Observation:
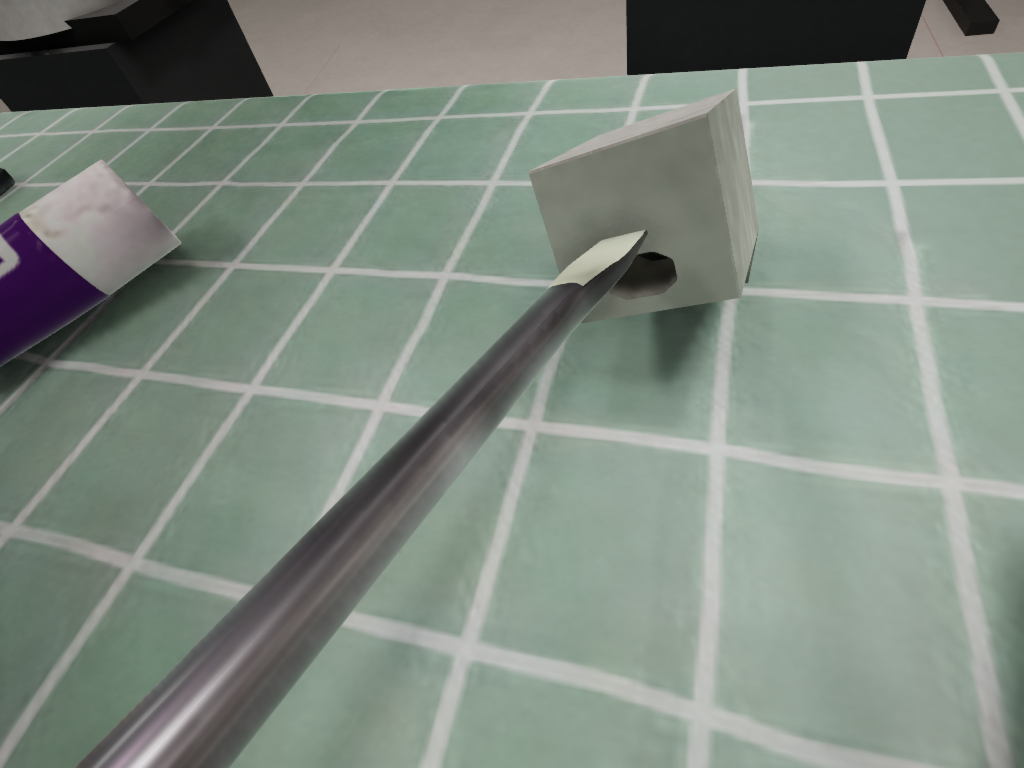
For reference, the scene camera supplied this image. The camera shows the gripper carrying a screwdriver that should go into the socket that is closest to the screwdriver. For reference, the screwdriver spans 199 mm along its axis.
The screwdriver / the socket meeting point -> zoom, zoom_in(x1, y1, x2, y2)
zoom_in(490, 90, 750, 350)
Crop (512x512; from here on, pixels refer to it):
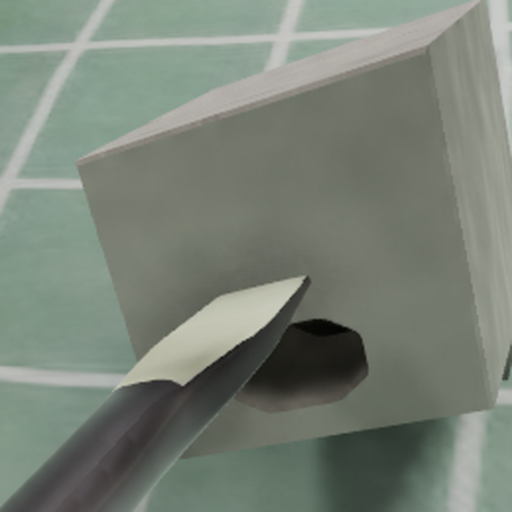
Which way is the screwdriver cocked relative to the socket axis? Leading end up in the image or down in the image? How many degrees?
1 degree up
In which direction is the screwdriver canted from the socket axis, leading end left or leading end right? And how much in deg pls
1 degree right
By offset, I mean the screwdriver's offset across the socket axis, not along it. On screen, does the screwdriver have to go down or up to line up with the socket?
Down
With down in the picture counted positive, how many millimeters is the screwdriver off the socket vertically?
-10 mm
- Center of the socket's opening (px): [294, 367]
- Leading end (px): [262, 291]
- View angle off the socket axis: 24 degrees
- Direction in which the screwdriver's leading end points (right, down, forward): [0.42, -0.50, 0.75]
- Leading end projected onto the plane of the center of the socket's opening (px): [292, 257]
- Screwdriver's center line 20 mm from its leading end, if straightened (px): [186, 377]
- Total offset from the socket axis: 10 mm
